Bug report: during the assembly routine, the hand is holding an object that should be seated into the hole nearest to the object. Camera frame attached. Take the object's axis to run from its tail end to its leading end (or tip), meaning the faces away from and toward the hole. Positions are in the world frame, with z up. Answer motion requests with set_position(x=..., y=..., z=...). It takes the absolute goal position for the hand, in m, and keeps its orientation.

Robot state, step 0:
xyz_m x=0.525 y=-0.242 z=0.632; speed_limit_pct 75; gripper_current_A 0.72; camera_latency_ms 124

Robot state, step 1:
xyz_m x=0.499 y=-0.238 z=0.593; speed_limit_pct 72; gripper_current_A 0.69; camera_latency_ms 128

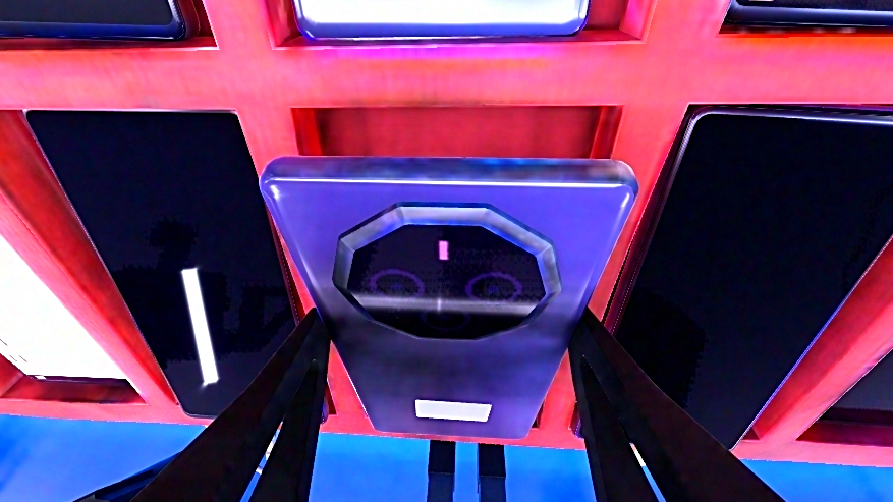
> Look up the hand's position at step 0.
x=0.525 y=-0.242 z=0.632

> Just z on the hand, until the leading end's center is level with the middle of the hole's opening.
set_position(x=0.499, y=-0.238, z=0.577)
